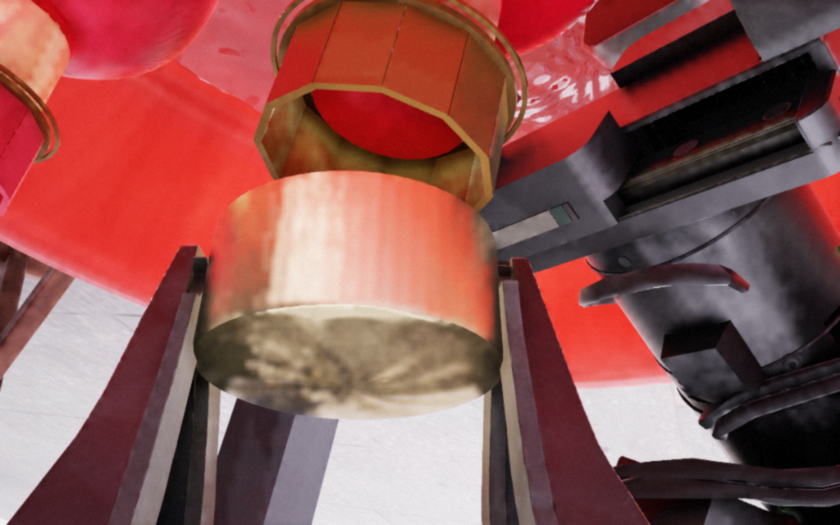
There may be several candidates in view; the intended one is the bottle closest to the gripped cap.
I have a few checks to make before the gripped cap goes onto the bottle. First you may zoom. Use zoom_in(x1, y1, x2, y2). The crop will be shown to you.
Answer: zoom_in(110, 0, 600, 490)
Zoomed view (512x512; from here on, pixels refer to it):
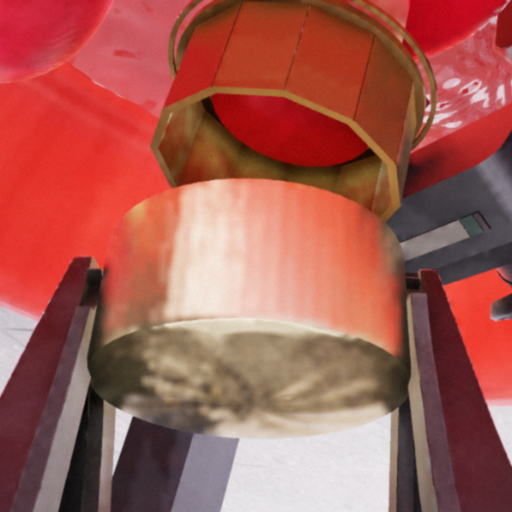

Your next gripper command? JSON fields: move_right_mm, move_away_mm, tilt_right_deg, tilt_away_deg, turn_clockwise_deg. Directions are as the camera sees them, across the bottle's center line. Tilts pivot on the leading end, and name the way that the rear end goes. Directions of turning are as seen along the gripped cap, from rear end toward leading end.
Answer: {"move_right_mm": -1.2, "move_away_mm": -6.3, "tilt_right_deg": -11, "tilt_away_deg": 2, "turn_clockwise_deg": 0}

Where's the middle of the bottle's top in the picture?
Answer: (274, 177)

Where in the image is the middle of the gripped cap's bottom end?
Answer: (258, 262)

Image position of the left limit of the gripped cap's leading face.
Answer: (108, 245)

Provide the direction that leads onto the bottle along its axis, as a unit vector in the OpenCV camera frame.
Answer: [0.20, -0.85, 0.49]

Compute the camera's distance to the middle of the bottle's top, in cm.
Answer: 13.4 cm

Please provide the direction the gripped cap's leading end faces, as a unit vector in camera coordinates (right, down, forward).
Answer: [0.01, -0.87, 0.49]

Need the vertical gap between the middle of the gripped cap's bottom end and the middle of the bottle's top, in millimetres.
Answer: 13 mm

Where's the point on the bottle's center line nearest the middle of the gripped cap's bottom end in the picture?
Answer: (256, 241)

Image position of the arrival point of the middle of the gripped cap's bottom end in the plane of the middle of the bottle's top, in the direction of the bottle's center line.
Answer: (275, 199)

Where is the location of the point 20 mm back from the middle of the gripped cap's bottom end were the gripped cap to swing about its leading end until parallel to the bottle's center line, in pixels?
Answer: (226, 373)
